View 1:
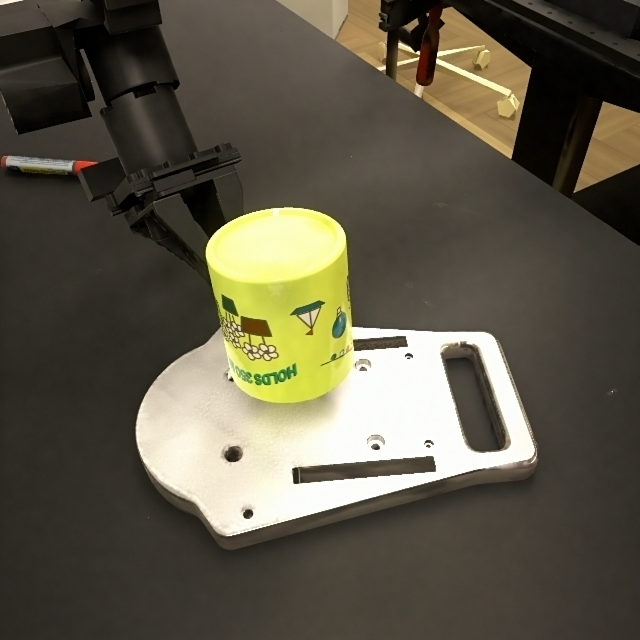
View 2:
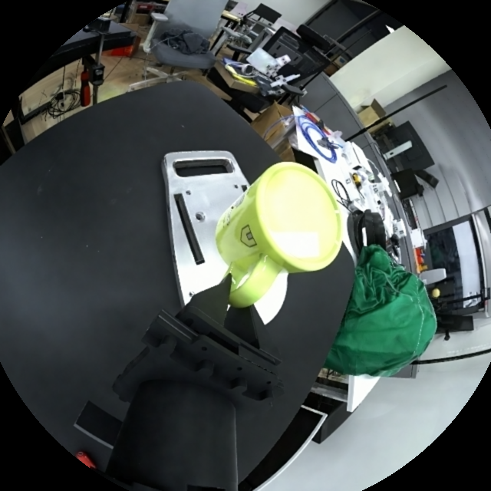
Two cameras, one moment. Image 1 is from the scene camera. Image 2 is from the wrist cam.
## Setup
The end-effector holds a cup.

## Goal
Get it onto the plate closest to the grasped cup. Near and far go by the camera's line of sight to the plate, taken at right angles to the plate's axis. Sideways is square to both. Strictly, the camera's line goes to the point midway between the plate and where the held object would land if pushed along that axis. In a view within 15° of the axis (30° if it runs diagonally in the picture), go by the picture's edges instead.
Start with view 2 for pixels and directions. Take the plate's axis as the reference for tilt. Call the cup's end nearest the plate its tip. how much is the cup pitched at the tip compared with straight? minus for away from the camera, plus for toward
-9°
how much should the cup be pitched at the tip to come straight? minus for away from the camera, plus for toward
+9°
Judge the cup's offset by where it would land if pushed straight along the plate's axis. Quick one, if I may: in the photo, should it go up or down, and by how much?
Up, 22 mm
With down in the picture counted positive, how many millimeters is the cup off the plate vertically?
22 mm
